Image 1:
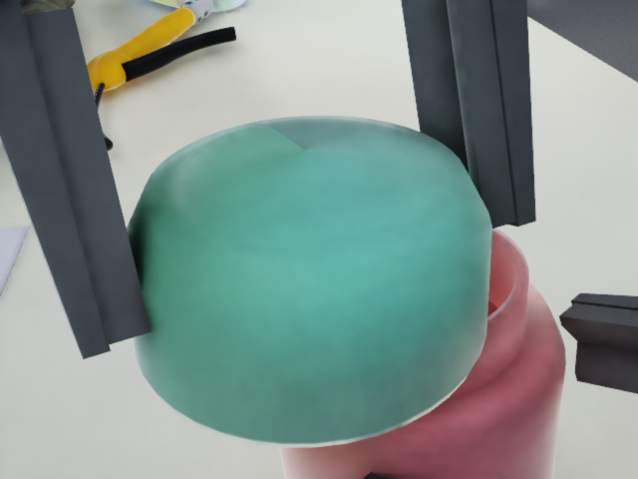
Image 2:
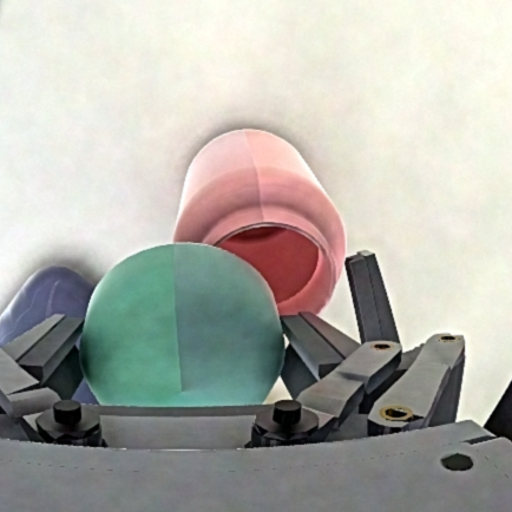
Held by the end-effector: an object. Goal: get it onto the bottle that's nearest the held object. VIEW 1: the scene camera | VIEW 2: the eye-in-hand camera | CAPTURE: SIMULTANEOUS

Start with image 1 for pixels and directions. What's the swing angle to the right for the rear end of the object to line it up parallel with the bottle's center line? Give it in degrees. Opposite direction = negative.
-4
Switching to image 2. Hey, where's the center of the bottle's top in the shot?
(265, 283)
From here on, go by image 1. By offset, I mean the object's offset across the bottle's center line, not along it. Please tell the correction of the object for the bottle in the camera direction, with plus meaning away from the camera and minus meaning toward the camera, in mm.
+26.1 mm
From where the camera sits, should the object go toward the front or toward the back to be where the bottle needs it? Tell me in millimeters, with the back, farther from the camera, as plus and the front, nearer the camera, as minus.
+26.1 mm
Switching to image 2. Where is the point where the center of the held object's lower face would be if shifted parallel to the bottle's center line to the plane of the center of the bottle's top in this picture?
(183, 311)
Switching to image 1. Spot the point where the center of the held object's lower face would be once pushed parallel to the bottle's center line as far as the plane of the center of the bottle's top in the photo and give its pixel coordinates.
(315, 351)
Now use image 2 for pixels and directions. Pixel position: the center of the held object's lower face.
(182, 322)
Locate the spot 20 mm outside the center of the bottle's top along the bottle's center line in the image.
(269, 311)
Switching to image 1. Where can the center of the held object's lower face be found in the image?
(312, 324)
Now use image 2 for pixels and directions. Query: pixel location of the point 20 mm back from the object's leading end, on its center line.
(182, 353)
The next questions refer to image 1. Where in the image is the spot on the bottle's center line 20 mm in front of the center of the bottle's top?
(408, 202)
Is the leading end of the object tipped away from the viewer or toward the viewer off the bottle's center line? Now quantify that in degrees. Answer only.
2° toward
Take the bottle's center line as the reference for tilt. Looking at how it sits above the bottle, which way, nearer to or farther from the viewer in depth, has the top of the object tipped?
Away from the viewer
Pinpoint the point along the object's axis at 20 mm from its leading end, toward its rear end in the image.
(309, 245)
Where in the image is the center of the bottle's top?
(410, 271)
